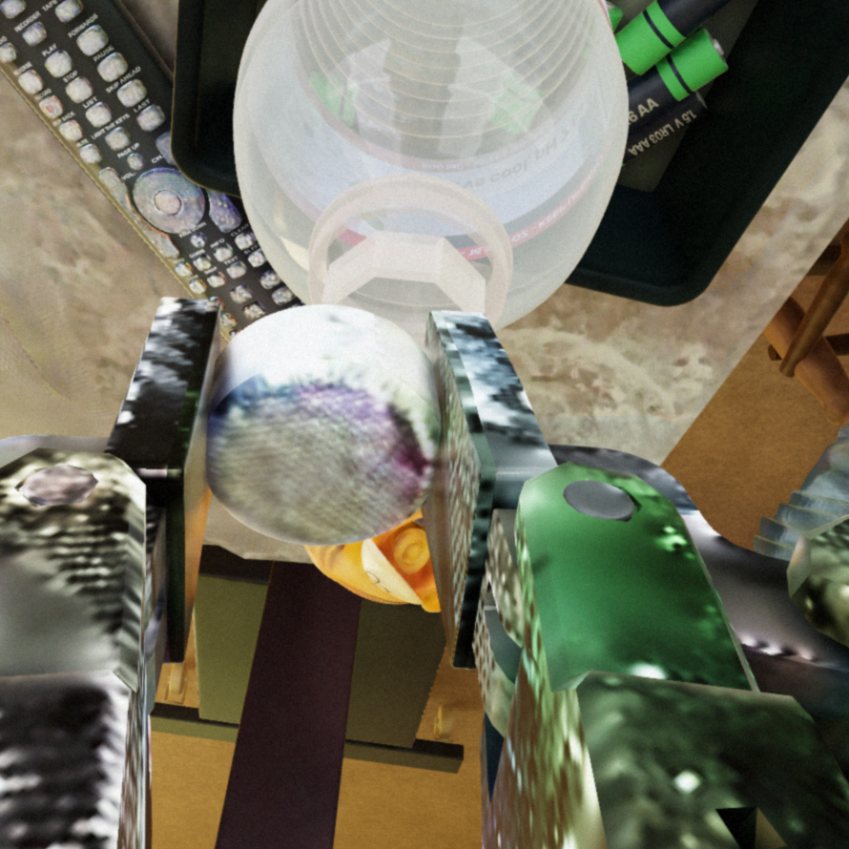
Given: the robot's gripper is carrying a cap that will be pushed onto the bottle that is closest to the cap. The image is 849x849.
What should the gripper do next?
Swing the cap's tail end 7° to the left and 9° further from the camera, pivoting on its leading end. Move the cap 0.0077 m to the right. Then push it straight on.
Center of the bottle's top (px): (400, 335)
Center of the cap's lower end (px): (323, 404)
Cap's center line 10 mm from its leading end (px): (323, 461)
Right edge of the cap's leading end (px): (438, 414)
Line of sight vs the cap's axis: 37°
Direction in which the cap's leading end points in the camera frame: [-0.04, -0.59, 0.81]
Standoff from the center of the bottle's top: 0.0137 m
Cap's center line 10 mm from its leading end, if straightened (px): (309, 470)
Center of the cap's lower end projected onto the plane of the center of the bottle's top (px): (339, 327)
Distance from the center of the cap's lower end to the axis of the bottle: 0.0077 m
